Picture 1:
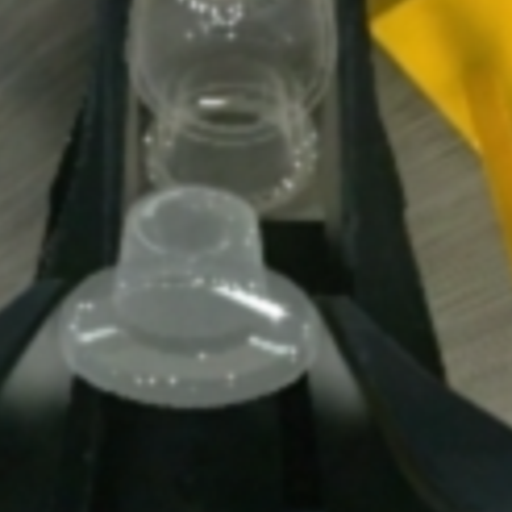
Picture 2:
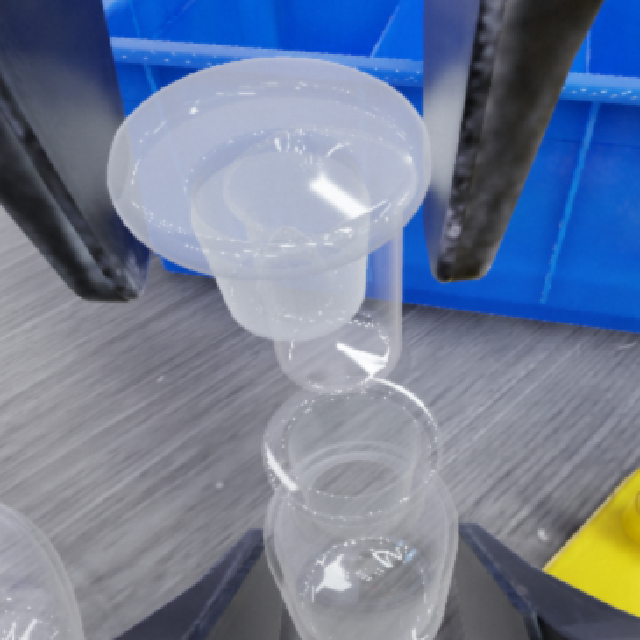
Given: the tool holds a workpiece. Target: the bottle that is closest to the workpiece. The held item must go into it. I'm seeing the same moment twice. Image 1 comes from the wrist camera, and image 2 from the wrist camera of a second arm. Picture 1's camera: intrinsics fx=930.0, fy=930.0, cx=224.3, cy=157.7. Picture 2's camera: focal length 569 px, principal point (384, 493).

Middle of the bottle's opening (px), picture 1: (231, 160)
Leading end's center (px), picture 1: (192, 225)
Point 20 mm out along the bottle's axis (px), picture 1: (231, 240)
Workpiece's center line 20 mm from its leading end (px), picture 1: (189, 334)
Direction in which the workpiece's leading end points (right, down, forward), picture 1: [0.00, -0.76, 0.66]
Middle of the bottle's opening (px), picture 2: (351, 440)
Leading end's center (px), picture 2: (295, 288)
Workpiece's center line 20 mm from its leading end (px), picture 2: (273, 161)
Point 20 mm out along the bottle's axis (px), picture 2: (343, 360)
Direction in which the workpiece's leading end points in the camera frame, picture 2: [0.00, 0.46, 0.89]
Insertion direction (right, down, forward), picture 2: [0.02, 0.53, 0.85]
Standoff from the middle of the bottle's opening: 25.7 mm
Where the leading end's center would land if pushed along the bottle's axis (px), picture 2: (315, 400)
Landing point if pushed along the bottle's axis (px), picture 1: (196, 120)

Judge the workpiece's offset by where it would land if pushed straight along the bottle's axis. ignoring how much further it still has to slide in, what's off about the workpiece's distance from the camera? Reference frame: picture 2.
it's too far

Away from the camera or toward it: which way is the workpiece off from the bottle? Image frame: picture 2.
away

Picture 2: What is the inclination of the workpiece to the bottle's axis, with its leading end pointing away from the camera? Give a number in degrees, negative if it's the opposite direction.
+5

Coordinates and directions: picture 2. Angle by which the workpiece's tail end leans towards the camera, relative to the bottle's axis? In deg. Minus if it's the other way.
+5

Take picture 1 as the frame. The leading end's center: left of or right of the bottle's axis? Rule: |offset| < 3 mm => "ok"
Left

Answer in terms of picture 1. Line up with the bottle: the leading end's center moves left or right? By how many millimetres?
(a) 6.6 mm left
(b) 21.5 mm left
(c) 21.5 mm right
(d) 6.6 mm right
d
